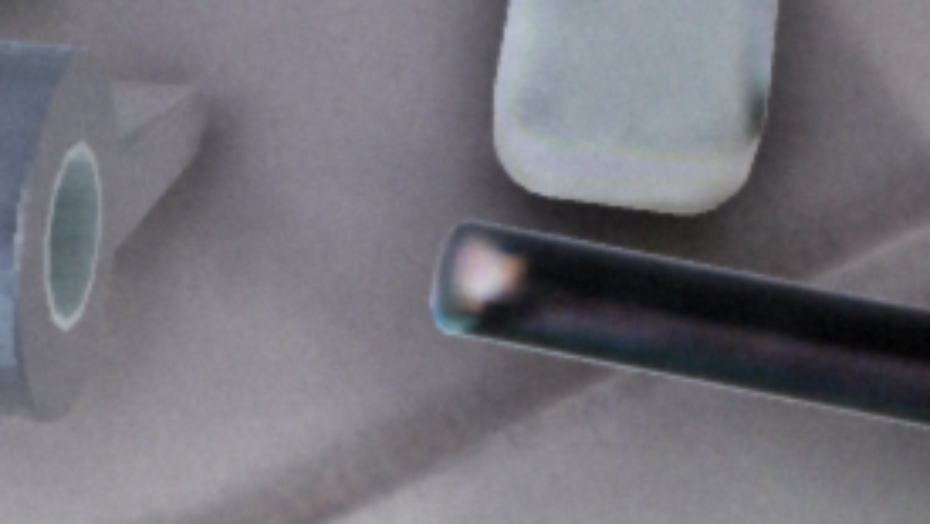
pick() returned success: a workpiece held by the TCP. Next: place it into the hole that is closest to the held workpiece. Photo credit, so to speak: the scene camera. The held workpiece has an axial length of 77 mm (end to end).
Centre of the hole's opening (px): (74, 235)
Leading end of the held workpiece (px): (440, 272)
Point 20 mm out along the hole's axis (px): (308, 259)
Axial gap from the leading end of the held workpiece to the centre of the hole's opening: 30.3 mm
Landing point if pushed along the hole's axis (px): (99, 238)
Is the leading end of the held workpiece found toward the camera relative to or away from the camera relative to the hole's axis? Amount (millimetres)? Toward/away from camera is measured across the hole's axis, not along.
Away, 9.1 mm
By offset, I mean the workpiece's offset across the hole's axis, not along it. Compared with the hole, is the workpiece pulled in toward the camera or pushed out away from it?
Pushed out
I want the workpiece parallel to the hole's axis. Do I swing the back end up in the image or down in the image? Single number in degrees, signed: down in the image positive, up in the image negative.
-5.5
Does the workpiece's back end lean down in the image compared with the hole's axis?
Yes
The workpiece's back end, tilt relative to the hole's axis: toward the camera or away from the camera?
Away
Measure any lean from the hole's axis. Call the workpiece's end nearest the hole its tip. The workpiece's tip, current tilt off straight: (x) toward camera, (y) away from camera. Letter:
x
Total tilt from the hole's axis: 11.2°
